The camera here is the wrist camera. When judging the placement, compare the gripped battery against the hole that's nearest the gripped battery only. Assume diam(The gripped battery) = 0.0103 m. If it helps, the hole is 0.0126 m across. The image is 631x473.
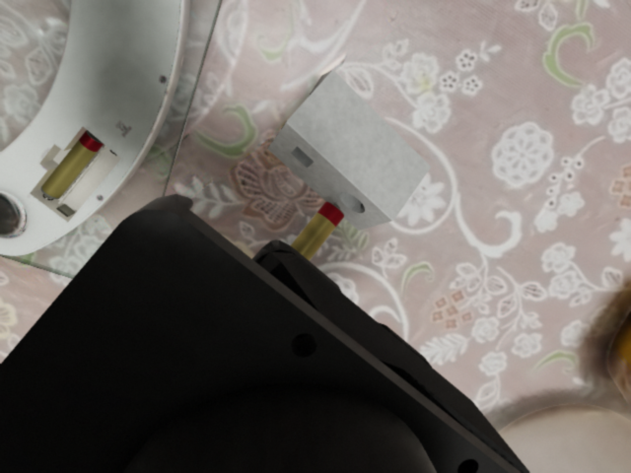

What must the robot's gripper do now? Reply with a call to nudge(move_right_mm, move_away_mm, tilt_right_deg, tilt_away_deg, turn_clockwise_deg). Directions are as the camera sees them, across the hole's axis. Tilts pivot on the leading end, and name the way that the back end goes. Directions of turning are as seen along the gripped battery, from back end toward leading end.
nudge(4.0, -4.7, 1, -12, 0)
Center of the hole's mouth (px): (351, 202)
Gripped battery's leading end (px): (337, 205)
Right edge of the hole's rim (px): (364, 212)
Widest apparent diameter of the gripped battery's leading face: 22 px
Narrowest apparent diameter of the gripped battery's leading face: 4 px
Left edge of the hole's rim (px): (339, 193)
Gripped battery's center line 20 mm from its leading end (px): (308, 242)
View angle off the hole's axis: 65°
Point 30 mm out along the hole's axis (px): (309, 258)
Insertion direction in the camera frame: [0.58, -0.76, 0.30]
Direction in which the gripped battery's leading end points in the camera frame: [0.62, -0.78, 0.11]
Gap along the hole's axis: 3.1 mm
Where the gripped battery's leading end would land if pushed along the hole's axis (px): (341, 200)
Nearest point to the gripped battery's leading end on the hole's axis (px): (347, 208)
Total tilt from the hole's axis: 12°
